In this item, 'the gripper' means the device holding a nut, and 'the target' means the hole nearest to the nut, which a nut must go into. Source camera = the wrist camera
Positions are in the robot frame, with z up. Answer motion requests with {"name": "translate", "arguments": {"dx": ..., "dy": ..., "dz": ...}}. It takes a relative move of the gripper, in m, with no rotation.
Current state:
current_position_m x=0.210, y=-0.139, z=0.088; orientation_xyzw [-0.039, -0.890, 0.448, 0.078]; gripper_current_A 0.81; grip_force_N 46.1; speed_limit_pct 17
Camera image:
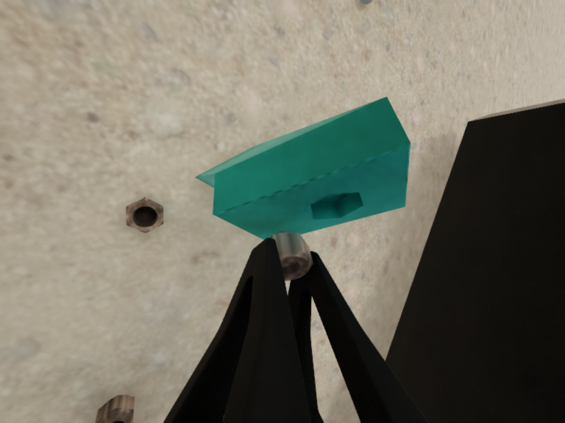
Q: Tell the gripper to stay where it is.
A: {"name": "translate", "arguments": {"dx": 0.000, "dy": 0.000, "dz": 0.000}}
